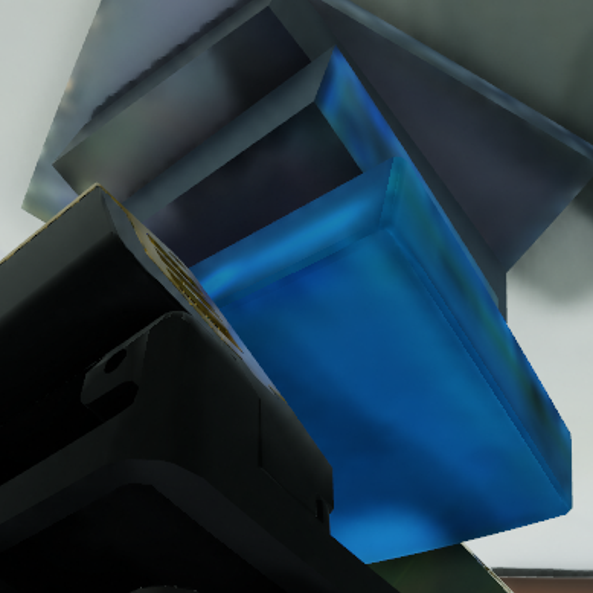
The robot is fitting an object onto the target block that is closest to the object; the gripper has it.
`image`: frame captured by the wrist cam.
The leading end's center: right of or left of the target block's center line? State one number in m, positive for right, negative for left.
0.0061
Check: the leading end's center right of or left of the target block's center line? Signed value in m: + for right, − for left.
0.0061
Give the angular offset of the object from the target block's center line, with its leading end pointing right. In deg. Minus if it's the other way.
1
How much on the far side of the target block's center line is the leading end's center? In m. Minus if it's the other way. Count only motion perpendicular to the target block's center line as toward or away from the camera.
0.0046
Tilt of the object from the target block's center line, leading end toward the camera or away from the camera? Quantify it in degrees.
0°
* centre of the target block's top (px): (270, 324)
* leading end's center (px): (280, 395)
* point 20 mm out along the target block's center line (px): (246, 397)
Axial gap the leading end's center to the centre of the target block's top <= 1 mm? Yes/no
no
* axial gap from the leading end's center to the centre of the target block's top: 0.0134 m
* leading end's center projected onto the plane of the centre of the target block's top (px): (294, 348)
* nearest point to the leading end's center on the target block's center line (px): (254, 371)
